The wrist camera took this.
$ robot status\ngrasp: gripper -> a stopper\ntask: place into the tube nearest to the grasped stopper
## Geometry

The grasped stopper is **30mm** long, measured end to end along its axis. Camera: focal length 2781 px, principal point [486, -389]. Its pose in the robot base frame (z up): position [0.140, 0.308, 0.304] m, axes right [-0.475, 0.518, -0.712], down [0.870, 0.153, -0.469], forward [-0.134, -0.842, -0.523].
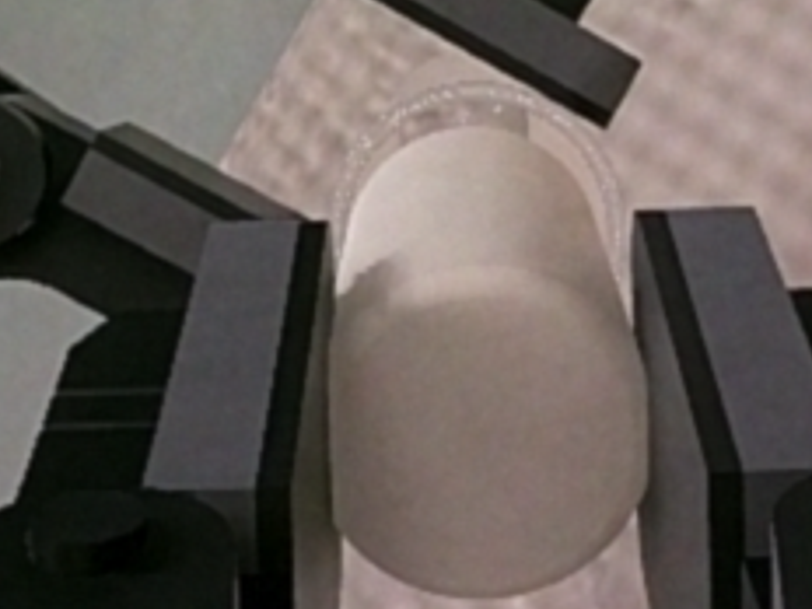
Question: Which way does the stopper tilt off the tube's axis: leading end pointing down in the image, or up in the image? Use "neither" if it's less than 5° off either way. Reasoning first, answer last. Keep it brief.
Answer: Leading end at [472, 241]
30 mm back along its center line: [482, 443]
If it were straight, that would be at [474, 284]
The difference has a component of 161.8 px down in the image
At about 18.85 px/mm, that's 161.8 / 18.85 = 8.6 mm
Its rear end leans asin(8.6 / 30) = 17° that way, so its leading end points up in the image
=> Up

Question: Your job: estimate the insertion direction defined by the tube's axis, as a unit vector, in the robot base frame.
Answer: [0.00, -0.82, -0.58]

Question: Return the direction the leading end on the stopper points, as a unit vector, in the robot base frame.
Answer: [-0.25, -0.87, -0.43]

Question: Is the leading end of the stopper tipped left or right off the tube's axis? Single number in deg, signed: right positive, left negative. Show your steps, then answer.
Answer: Leading end at [472, 241]
30 mm back along its center line: [482, 443]
If it were straight, that would be at [474, 284]
The difference has a component of 7.8 px right
At about 18.32 px/mm, that's 7.8 / 18.32 = 0.4 mm
Its rear end leans asin(0.4 / 30) = 1° that way, so its leading end points left
=> -1

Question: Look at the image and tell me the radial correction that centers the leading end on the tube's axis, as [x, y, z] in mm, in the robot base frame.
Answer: [-0.2, 0.2, -0.3]
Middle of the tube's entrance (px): [477, 234]
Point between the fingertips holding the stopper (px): [490, 430]
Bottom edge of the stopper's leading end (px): [471, 360]
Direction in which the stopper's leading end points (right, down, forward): [-0.02, -0.14, 0.99]

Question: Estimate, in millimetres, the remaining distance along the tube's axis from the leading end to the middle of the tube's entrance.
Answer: Can't tell exactly from nearly end-on: probably 0 to 10 mm. A side view would settle it.
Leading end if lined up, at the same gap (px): [477, 241]
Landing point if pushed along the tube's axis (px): [471, 234]
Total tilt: 17°
